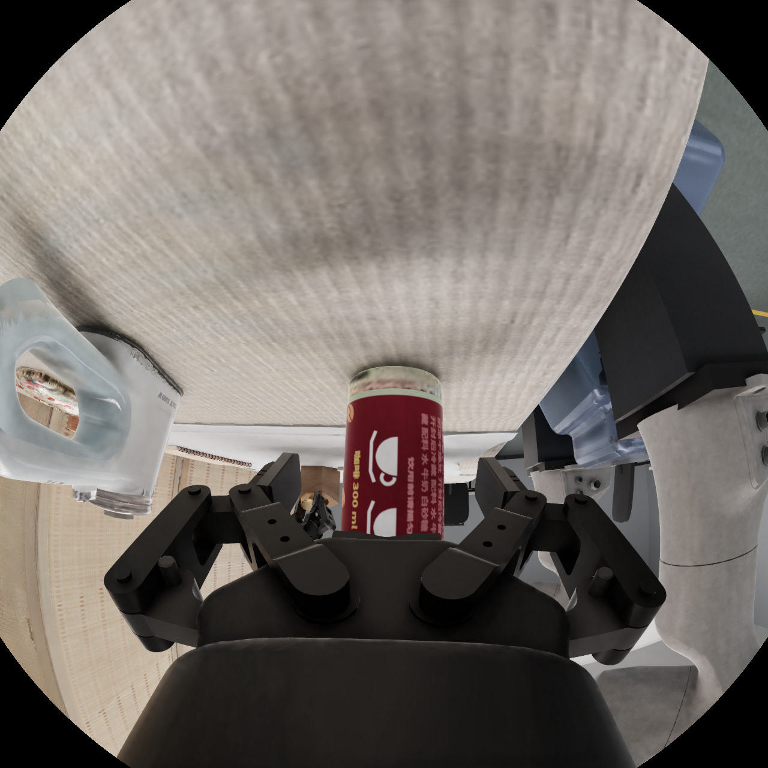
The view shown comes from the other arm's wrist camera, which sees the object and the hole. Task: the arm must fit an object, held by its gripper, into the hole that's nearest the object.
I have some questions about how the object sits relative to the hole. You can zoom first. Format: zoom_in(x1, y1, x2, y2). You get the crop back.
zoom_in(270, 450, 370, 550)
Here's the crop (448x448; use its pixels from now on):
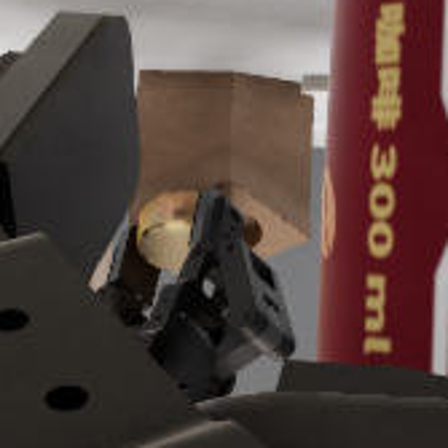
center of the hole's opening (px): [218, 232]
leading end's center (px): [183, 216]
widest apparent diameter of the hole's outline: 88 px
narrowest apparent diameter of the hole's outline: 49 px
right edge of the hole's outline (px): [262, 233]
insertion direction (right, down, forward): [-0.13, -0.57, 0.82]
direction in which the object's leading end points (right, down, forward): [-0.12, -0.52, 0.84]
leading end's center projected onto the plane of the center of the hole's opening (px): [184, 207]
